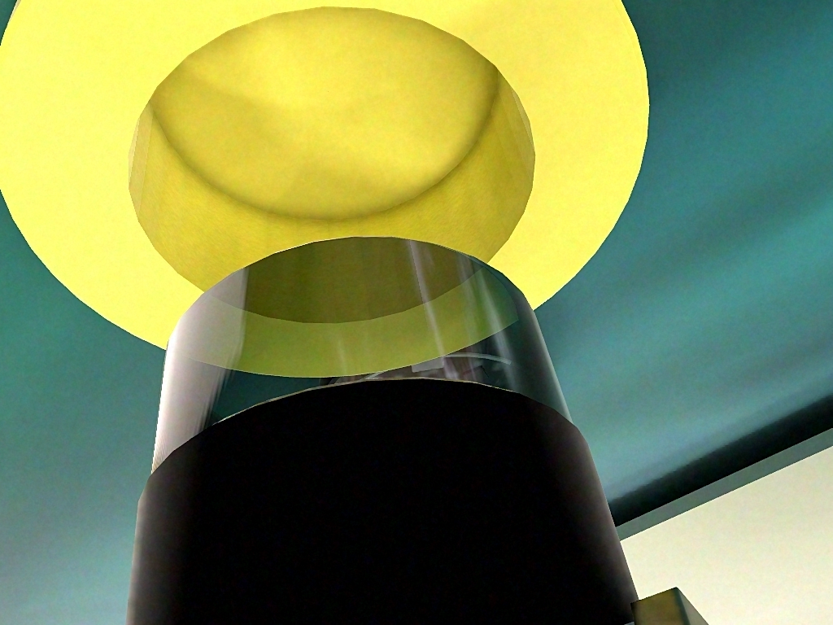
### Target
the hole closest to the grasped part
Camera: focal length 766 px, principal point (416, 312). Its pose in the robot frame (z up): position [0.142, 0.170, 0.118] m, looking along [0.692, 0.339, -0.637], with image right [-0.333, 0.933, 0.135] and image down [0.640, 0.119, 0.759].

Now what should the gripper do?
Move the grasped part 15 mm toward the camera. Then push it straight in.
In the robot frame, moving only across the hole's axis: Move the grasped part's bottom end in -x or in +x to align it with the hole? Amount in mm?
14 mm -x
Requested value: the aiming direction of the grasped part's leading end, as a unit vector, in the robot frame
[0.01, 0.00, -1.00]
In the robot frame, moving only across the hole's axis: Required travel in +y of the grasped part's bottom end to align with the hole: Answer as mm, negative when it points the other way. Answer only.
-5
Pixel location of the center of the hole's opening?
(339, 195)
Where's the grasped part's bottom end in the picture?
(355, 357)
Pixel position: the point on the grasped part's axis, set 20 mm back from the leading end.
(368, 466)
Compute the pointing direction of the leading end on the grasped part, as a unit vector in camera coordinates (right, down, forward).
[-0.14, -0.75, 0.64]
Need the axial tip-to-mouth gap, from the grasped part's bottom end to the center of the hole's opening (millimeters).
22
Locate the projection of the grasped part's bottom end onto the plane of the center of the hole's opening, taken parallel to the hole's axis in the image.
(345, 260)
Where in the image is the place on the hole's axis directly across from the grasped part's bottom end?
(349, 294)
